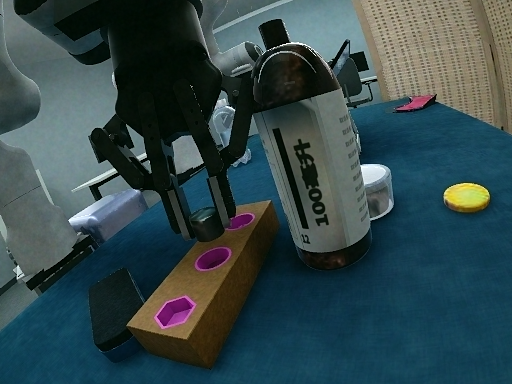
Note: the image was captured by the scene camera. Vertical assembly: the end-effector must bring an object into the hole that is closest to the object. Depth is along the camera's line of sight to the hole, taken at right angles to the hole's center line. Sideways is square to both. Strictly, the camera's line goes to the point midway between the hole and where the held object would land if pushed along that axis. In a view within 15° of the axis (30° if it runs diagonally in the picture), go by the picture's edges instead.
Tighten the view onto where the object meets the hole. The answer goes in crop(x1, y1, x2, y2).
crop(170, 200, 270, 300)
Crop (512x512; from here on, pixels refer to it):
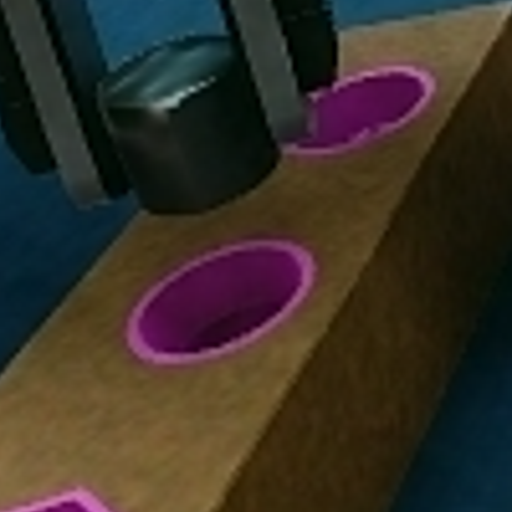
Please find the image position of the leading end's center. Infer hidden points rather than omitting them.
[208, 175]
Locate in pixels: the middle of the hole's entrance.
[219, 299]
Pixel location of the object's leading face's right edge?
[278, 146]
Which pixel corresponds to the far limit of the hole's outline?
[203, 262]
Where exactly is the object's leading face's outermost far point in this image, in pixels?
[194, 147]
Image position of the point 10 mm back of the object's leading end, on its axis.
[185, 116]
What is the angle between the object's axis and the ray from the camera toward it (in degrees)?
65
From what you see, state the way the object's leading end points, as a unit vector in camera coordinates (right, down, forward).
[0.26, 0.90, 0.34]
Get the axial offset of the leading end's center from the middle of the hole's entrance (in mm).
21.7
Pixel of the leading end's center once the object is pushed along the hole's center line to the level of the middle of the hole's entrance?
[263, 293]
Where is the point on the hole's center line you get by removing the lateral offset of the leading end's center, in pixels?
[163, 182]
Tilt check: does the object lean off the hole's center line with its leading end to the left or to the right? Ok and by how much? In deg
3 deg left
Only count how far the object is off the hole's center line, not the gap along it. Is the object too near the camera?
Yes
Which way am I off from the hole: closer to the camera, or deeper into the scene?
Closer to the camera.
